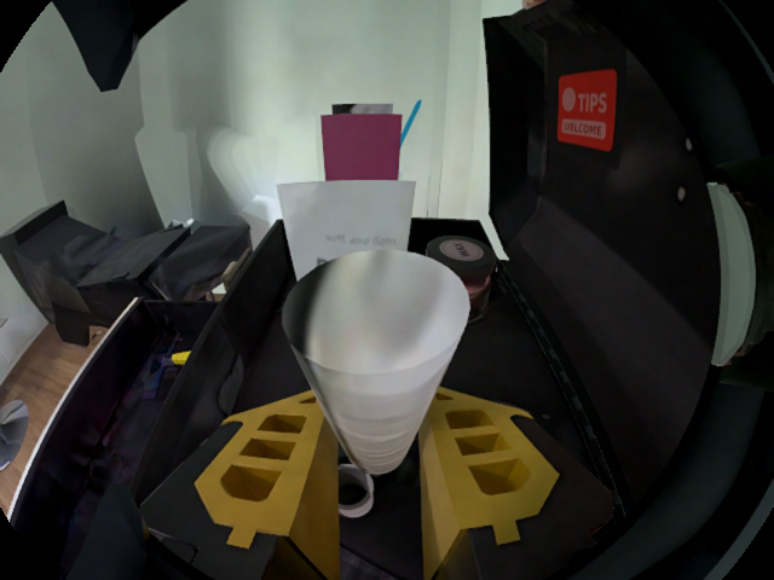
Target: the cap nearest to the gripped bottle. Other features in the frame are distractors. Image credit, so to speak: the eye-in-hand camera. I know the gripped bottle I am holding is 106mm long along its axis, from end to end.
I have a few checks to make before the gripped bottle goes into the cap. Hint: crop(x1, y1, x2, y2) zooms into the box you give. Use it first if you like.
crop(230, 360, 420, 550)
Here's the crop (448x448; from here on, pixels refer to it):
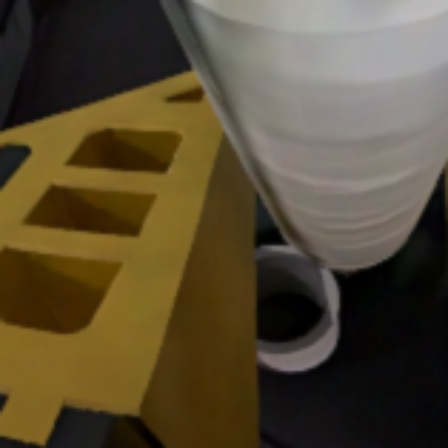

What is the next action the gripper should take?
Tilt the gripped bottle's rear end 9 degrees away from the viewer, pivoting on its bottom. Shift the gripped bottle 14.7 mm to the left and 10.4 mm toward the viewer. Then push it straight in.
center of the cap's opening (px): (277, 298)
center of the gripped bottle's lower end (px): (345, 234)
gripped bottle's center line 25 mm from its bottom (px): (345, 199)
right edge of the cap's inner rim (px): (326, 293)
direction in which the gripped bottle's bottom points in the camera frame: [-0.03, 0.72, 0.70]
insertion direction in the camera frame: [-0.02, 0.82, 0.58]
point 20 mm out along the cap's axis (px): (267, 264)
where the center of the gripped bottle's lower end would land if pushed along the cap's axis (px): (345, 243)
